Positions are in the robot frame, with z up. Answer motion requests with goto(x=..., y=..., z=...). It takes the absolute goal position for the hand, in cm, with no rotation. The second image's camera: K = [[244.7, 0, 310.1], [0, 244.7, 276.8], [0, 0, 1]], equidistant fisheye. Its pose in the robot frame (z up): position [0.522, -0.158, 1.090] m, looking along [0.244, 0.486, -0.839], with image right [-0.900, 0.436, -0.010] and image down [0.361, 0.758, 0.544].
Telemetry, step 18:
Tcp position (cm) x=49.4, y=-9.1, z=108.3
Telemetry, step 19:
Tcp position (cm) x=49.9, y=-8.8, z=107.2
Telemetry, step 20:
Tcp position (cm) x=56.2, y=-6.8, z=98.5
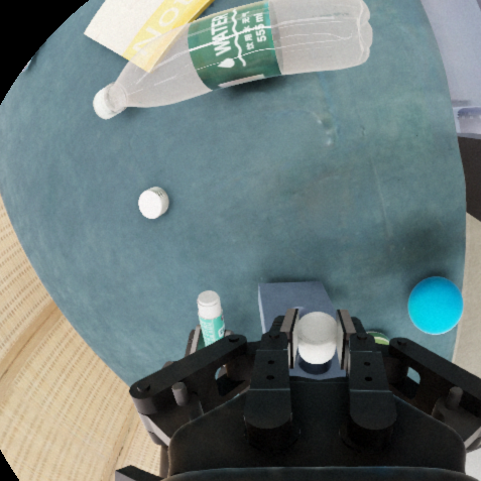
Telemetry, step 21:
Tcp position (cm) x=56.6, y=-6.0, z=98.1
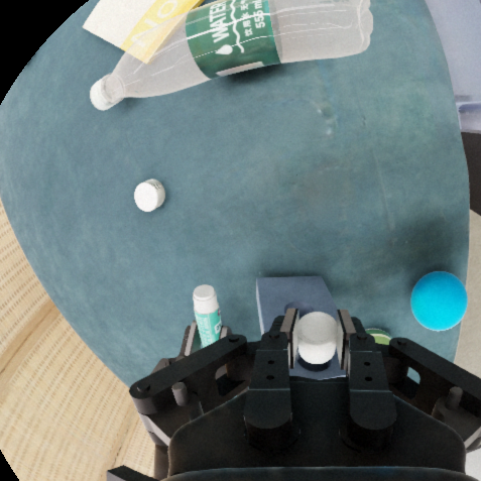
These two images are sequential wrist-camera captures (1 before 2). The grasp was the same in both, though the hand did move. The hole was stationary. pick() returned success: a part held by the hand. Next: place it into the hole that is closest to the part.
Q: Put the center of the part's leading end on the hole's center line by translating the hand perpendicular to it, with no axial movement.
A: goto(x=56.6, y=-6.0, z=98.2)
